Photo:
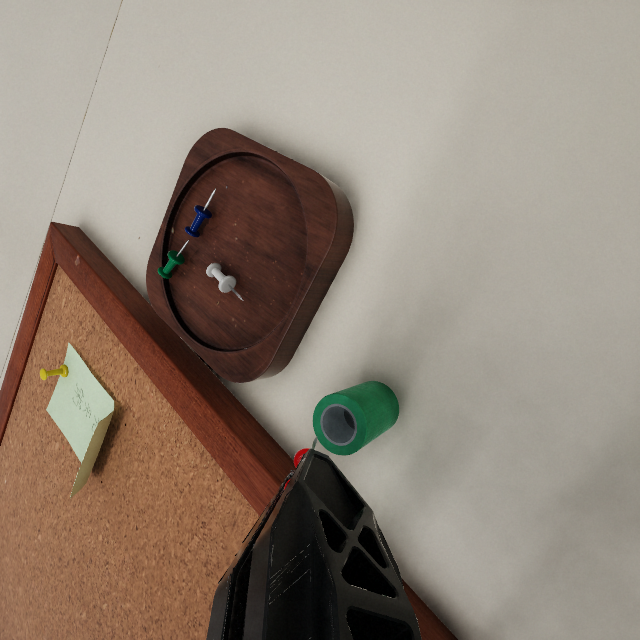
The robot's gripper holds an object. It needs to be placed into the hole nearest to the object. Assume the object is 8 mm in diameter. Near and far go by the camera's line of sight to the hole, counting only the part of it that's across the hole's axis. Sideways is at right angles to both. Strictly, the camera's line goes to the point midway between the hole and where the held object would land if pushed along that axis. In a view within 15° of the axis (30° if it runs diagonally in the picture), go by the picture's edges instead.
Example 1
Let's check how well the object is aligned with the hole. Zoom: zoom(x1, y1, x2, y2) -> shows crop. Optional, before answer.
zoom(290, 360, 410, 480)
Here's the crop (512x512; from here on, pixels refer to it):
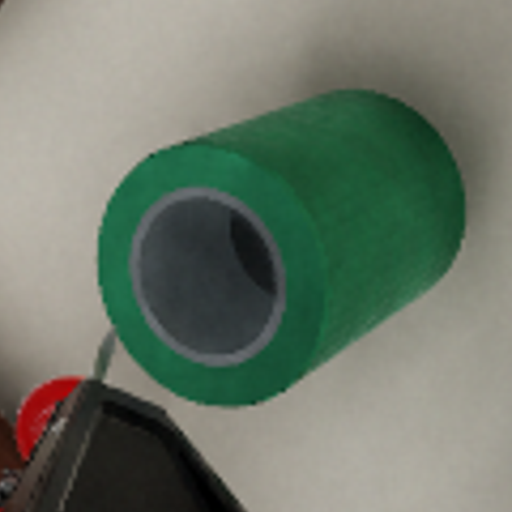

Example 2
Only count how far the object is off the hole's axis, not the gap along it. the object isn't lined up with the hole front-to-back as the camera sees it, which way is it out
back, away from the camera

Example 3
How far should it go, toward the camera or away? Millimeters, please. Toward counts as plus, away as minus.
+6 mm

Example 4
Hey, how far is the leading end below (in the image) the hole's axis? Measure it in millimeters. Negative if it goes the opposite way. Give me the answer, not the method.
0

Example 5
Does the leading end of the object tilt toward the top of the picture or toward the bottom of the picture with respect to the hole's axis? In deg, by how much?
up, 24°

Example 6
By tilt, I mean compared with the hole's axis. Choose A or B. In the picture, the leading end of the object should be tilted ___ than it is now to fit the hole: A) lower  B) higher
A

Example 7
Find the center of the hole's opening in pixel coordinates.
[205, 276]

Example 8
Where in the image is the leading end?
[115, 323]

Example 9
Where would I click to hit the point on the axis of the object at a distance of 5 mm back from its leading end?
[100, 367]

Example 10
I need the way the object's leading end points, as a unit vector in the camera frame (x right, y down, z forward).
[0.19, -0.29, 0.94]

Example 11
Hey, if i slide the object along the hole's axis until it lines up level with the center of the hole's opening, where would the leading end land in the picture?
[144, 309]
